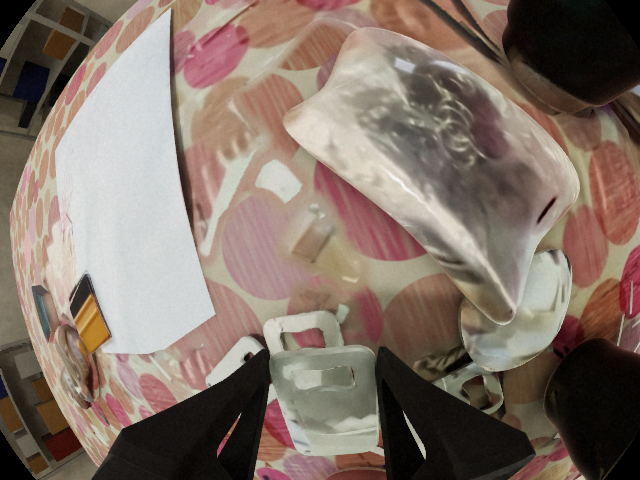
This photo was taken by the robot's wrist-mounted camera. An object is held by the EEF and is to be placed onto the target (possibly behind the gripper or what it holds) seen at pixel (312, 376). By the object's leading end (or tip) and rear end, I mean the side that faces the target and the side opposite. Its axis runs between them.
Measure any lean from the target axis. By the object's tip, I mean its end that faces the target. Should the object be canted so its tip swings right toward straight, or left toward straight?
Right
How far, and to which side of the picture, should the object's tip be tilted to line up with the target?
13° to the right
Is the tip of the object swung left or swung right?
It's swung left.
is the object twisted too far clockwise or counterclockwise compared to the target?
clockwise
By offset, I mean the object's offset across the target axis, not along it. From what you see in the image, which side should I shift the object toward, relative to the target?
The left
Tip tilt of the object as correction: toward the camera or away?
As correction, the tip should be tilted 4° away from the camera.
